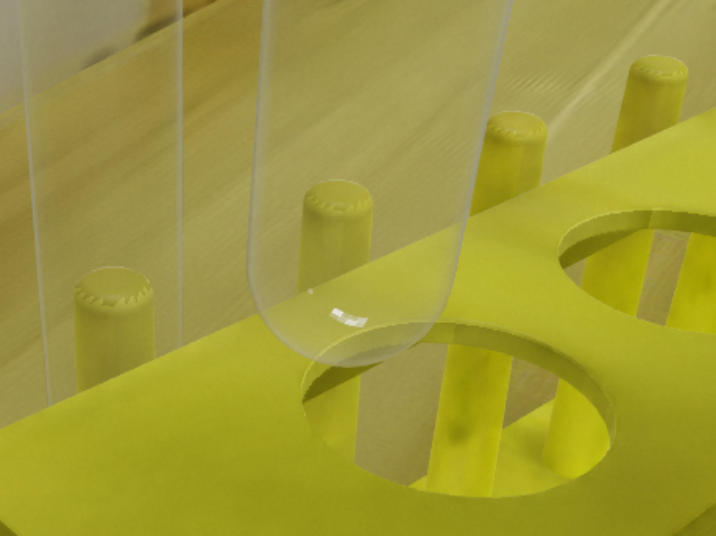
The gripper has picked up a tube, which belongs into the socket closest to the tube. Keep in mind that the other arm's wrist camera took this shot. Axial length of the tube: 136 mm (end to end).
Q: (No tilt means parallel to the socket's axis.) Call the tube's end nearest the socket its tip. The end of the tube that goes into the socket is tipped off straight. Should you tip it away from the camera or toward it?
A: toward

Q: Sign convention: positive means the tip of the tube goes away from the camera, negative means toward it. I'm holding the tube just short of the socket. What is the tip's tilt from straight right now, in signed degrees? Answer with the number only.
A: 9

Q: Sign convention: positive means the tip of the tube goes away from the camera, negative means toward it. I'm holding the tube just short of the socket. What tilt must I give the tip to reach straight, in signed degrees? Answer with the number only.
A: -9

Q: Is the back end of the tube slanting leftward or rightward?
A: It slants rightward.

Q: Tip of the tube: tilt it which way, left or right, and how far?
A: 3° to the right

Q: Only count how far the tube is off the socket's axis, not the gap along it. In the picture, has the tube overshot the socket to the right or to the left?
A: It has overshot to the left.
